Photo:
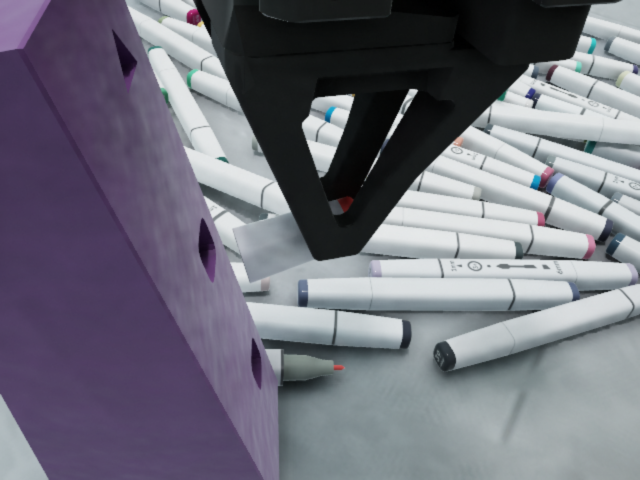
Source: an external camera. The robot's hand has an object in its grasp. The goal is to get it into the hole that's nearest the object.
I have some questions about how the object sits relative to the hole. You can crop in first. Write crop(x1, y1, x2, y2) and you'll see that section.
crop(170, 150, 350, 330)
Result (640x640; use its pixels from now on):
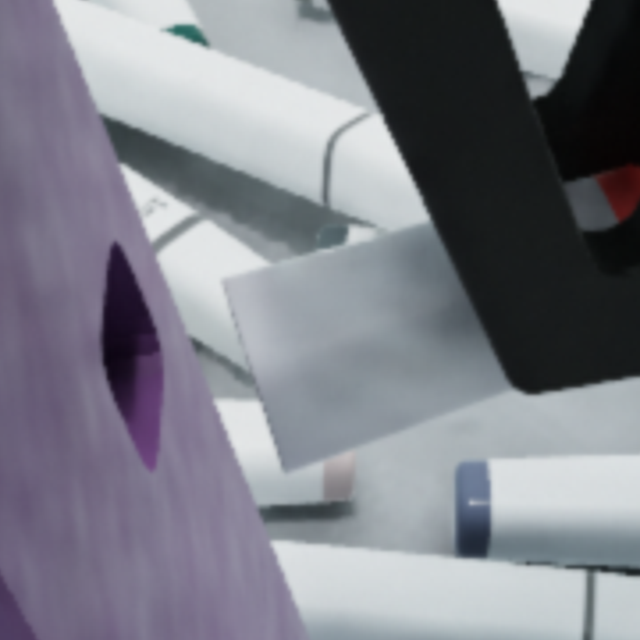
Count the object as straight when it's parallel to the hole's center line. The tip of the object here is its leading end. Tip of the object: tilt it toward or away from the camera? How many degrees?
Away, 12°
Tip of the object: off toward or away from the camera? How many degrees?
Toward, 12°
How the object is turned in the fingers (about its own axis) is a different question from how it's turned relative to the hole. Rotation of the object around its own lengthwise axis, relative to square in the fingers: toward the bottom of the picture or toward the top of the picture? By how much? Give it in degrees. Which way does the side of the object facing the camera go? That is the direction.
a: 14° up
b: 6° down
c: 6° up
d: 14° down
b
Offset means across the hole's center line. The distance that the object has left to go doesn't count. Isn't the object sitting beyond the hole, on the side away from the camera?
No
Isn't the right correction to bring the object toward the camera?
No
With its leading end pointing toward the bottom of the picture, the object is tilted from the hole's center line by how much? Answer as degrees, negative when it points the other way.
9
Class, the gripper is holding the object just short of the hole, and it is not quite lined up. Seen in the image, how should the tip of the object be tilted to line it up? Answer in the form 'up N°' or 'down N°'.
up 9°
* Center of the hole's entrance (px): [133, 356]
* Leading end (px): [252, 378]
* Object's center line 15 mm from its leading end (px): [421, 322]
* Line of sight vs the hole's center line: 75°
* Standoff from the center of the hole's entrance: 10.4 mm
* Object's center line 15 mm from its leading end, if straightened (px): [427, 350]
